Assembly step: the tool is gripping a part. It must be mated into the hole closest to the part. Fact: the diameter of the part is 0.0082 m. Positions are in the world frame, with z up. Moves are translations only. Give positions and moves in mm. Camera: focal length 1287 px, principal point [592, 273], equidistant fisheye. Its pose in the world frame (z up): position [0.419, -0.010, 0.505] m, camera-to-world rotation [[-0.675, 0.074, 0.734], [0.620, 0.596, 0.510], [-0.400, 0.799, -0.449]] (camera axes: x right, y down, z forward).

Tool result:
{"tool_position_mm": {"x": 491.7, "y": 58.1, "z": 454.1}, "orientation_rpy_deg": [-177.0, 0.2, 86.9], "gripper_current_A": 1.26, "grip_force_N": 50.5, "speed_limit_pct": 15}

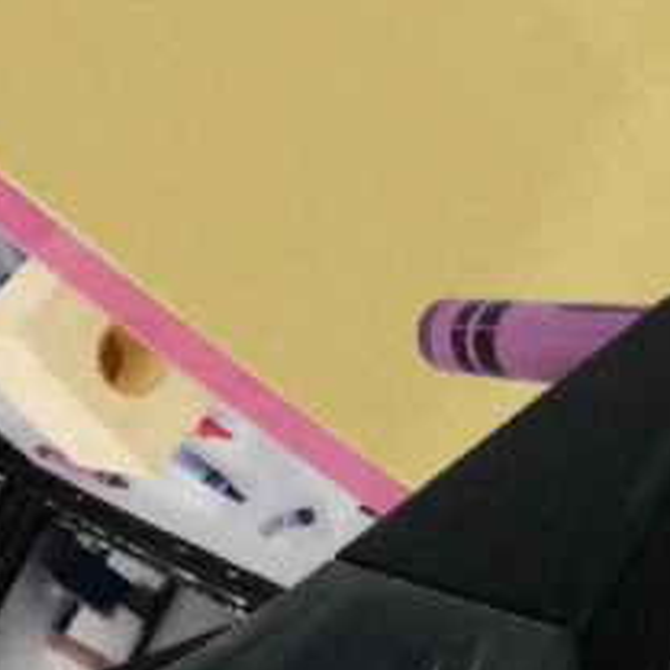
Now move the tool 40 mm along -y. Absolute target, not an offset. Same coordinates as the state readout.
{"x": 491.7, "y": 18.1, "z": 454.1}

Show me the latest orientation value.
[-177.0, 0.2, 86.9]

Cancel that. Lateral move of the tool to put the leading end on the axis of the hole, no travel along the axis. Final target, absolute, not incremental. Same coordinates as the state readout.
{"x": 491.7, "y": 56.6, "z": 455.7}
